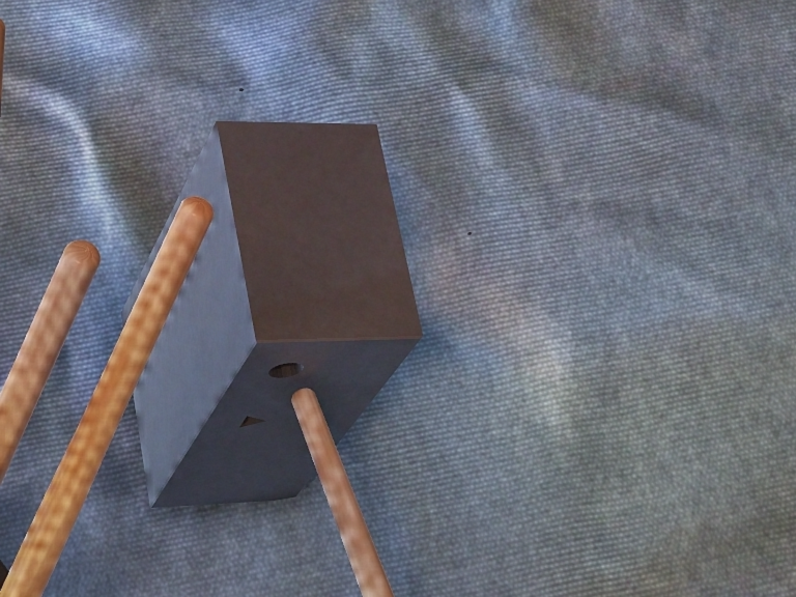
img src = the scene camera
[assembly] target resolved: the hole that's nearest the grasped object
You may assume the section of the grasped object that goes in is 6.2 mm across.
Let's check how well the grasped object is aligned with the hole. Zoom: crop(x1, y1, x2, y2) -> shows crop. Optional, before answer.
crop(220, 310, 420, 510)
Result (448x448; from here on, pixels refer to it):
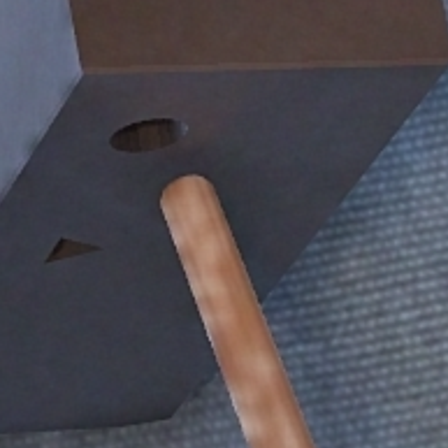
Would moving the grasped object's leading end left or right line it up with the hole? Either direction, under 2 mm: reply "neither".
Left
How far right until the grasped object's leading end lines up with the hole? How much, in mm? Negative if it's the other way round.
-2.6
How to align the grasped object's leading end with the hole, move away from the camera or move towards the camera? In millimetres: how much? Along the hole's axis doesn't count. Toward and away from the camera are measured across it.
8.5 mm towards
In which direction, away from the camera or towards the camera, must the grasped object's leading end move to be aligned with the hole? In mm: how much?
8.5 mm towards
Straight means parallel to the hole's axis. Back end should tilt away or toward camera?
away
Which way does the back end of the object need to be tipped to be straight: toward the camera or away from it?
The back end needs to be tipped away from the camera.
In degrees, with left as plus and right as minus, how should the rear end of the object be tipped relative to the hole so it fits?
+9°
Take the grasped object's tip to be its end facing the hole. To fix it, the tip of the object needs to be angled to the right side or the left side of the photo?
It needs to be angled to the right side.
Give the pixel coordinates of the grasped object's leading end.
(183, 185)
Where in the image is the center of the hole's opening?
(148, 135)
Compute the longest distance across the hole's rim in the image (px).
79
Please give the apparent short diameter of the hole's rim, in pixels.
31
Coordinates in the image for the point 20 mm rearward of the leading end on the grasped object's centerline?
(243, 345)
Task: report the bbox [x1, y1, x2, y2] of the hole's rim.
[109, 118, 187, 152]
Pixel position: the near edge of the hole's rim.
(145, 120)
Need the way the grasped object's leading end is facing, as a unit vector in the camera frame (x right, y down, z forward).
[-0.33, -0.78, 0.53]
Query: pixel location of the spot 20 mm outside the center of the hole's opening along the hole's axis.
(181, 317)
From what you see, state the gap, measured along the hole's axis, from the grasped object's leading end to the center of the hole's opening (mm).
2.6
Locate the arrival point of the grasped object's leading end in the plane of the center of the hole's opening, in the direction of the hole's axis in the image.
(178, 163)
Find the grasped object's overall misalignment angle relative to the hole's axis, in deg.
12
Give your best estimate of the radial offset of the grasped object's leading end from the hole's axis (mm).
8.9
